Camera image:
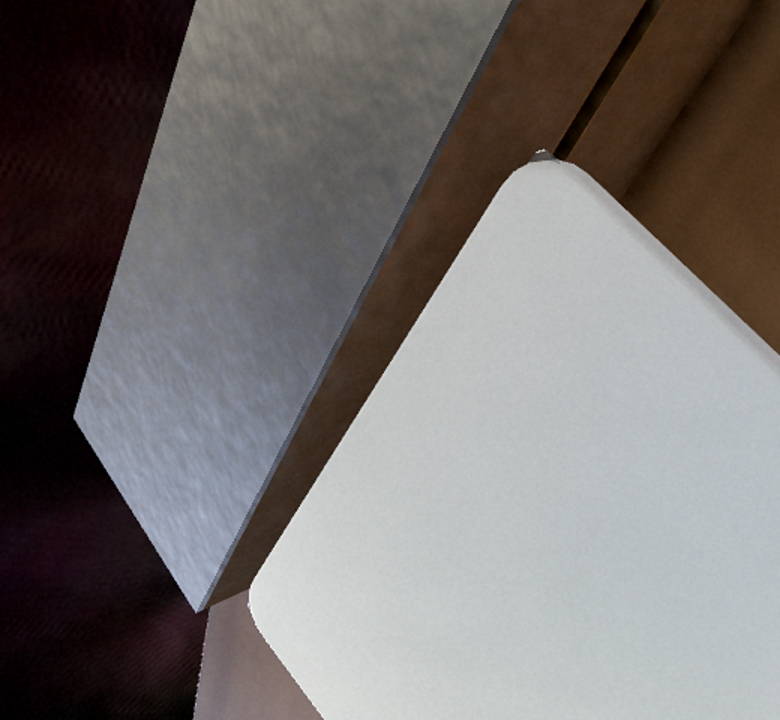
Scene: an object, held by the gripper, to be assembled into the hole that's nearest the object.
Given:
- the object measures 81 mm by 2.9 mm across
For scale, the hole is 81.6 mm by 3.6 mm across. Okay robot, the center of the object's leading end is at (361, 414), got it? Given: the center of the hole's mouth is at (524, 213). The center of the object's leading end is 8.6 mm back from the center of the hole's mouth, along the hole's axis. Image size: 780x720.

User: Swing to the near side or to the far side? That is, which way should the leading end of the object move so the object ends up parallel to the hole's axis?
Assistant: Far side
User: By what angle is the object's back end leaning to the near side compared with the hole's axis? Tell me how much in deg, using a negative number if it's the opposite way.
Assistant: -4
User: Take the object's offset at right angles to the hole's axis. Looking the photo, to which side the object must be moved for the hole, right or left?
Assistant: Right
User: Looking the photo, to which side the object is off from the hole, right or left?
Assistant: Left
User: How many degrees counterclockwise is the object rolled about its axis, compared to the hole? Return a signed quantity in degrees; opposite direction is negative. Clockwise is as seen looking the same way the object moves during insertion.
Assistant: -3
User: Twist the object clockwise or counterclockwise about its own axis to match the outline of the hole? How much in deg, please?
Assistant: 3° counterclockwise
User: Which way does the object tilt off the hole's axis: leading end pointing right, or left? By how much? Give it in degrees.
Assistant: 2° left
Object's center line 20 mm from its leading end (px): (472, 544)
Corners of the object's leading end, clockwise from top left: (514, 160), (531, 158), (260, 583), (244, 591)
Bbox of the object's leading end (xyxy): [244, 158, 531, 591]
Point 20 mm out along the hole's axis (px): (630, 324)
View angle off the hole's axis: 64°
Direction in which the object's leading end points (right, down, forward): [-0.65, -0.70, 0.28]
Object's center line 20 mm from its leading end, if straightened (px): (465, 547)
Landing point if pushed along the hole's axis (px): (321, 362)
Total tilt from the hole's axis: 4°
